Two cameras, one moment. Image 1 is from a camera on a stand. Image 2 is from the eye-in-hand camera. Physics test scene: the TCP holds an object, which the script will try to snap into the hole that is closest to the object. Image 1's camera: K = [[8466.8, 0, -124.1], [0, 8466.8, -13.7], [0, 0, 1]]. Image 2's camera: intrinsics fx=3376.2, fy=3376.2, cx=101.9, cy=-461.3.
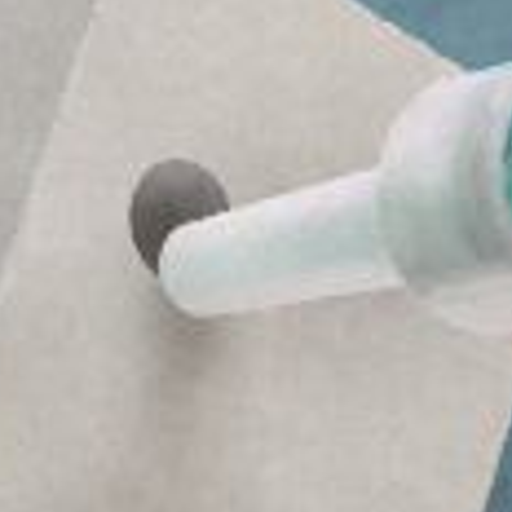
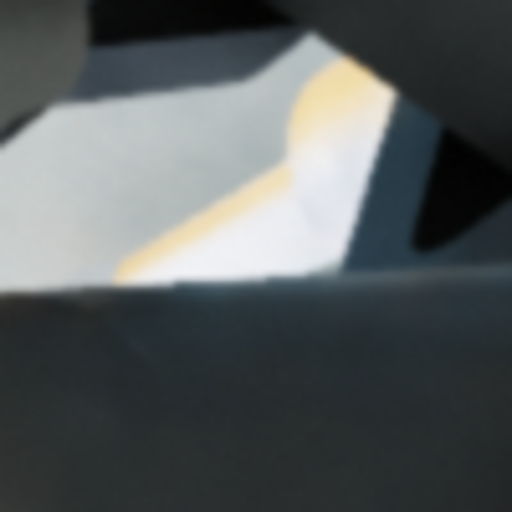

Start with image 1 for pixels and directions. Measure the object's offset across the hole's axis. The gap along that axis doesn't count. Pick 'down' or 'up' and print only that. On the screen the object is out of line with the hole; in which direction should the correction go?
up
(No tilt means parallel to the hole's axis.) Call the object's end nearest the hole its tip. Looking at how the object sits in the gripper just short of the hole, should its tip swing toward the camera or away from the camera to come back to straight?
Its tip should swing 2° toward the camera.
